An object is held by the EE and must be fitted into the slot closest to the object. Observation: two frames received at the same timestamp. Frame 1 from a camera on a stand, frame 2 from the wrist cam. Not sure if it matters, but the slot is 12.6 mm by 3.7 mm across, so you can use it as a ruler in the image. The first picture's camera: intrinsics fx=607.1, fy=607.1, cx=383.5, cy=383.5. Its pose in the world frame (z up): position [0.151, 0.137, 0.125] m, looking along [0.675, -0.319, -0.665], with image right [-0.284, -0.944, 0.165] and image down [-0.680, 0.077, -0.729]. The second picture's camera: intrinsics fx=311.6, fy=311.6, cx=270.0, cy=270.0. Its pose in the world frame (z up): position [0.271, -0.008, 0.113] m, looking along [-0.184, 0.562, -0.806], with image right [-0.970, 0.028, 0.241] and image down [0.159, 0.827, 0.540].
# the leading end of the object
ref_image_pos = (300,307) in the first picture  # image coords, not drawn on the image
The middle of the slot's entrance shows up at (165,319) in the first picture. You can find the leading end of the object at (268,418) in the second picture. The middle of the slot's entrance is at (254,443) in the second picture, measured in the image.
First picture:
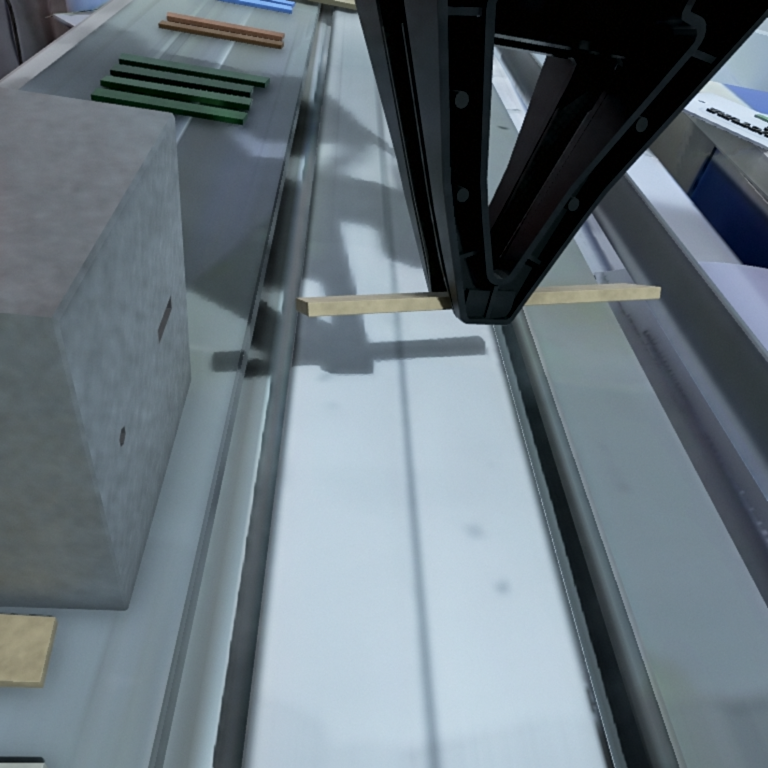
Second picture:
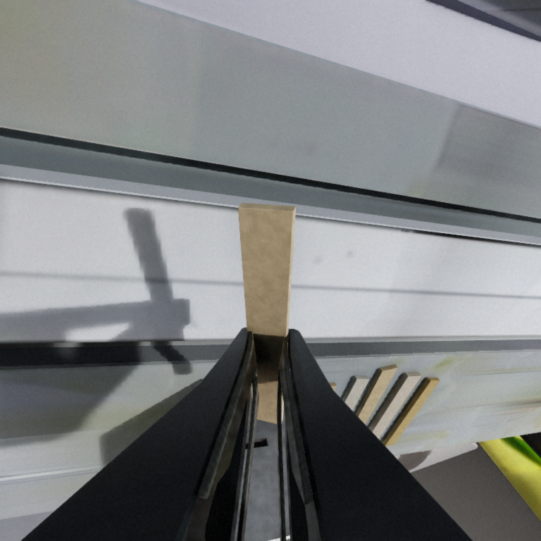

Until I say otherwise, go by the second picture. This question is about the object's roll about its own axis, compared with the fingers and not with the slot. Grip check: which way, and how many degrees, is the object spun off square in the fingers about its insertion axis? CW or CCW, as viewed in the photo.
CW 14°
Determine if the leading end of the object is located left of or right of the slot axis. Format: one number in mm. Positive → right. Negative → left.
2.4
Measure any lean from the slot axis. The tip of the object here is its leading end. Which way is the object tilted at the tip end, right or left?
Right
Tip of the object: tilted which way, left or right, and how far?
11° to the right
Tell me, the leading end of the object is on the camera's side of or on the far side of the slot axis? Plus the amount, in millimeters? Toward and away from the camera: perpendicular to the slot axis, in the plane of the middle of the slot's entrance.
camera's side, 6.0 mm
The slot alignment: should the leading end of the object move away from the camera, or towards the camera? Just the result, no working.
away
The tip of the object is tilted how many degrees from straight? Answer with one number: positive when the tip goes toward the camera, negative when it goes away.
-8°
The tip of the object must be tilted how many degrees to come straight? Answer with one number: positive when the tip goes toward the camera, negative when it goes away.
+8°
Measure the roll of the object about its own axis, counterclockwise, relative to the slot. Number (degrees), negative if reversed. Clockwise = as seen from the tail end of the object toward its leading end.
-30
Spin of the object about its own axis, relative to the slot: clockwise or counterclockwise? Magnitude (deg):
clockwise, 30°
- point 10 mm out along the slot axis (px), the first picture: (211,323)
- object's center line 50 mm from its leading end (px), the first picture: (502,297)
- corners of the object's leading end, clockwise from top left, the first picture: (295,297), (304,303), (305,317), (295,310)
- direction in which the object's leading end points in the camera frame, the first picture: [-0.95, 0.09, -0.29]
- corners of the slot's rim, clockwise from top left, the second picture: (240,441), (266,438), (267,445), (241,449)
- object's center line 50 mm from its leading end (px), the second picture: (266,330)
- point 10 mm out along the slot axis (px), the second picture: (258,431)
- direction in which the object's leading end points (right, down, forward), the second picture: [0.01, 0.81, 0.58]
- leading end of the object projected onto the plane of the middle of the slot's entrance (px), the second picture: (254,458)
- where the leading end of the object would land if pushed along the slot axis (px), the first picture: (163,292)
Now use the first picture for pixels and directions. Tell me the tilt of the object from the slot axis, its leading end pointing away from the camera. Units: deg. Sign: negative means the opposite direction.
-10
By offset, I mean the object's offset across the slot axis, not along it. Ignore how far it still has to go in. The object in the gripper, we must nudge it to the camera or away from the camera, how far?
Away from the camera, 3.1 mm.
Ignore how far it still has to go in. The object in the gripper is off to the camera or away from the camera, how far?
To the camera, 3.1 mm.
